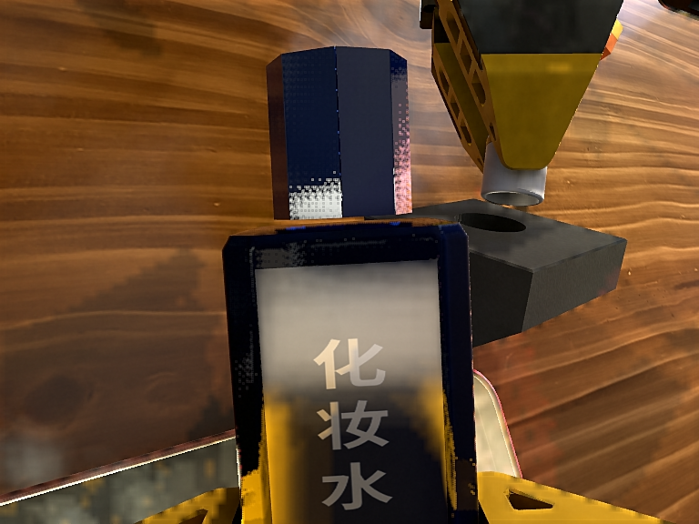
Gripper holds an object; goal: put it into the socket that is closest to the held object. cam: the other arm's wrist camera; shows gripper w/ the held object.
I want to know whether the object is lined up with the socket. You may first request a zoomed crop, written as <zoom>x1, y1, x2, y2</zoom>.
<zoom>380, 70, 590, 280</zoom>
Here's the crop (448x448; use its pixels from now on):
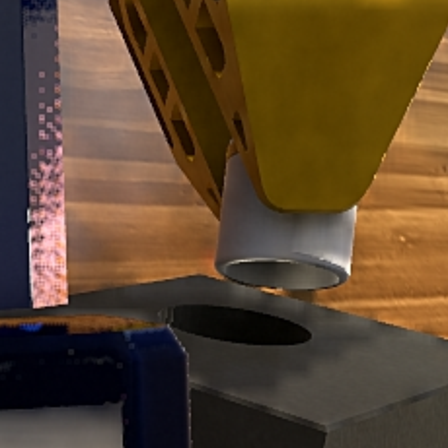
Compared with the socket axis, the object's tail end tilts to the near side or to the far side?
far side
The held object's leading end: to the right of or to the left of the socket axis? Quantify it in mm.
right, 6.0 mm
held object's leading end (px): (280, 275)
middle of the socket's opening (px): (233, 324)
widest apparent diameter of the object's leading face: 135 px
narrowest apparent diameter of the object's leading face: 32 px
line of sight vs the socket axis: 77°
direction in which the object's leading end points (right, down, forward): [-0.14, 0.98, -0.12]
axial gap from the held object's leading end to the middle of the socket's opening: 9.5 mm
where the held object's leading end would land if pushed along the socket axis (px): (270, 331)
